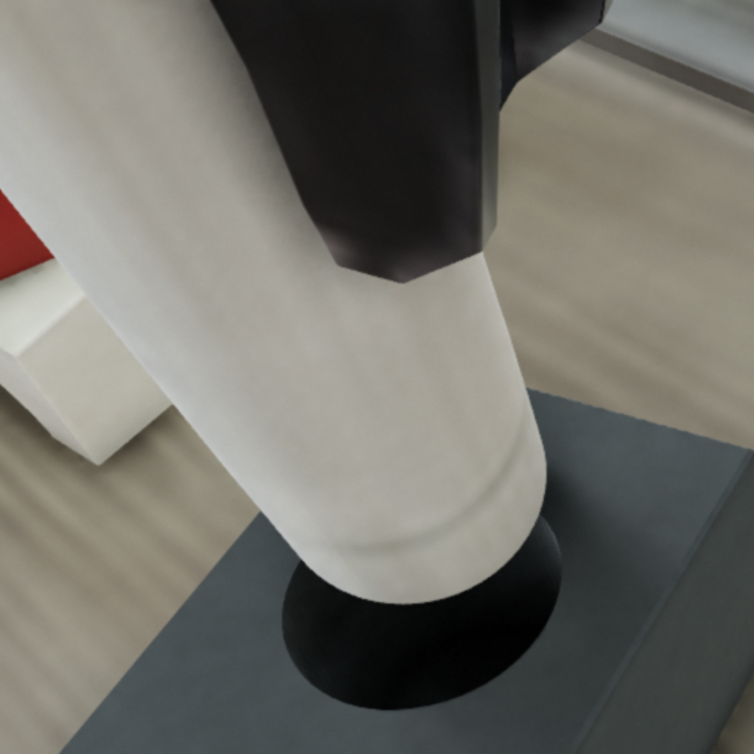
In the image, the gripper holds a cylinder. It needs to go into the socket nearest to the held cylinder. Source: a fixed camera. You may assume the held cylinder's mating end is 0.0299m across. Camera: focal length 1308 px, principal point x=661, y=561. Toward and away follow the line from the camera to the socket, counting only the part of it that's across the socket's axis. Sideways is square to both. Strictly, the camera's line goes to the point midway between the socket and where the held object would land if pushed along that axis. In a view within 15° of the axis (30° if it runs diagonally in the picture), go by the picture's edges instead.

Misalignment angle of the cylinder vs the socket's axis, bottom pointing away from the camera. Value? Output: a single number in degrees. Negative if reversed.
16.7
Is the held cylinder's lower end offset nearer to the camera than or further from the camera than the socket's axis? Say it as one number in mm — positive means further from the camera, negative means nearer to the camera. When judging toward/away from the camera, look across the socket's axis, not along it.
7
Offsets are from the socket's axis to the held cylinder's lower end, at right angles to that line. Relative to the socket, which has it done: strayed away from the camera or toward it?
away
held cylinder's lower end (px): x=413, y=482
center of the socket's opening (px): x=420, y=587
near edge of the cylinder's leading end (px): x=469, y=592
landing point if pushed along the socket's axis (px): x=434, y=526
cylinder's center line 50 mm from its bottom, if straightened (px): x=222, y=78
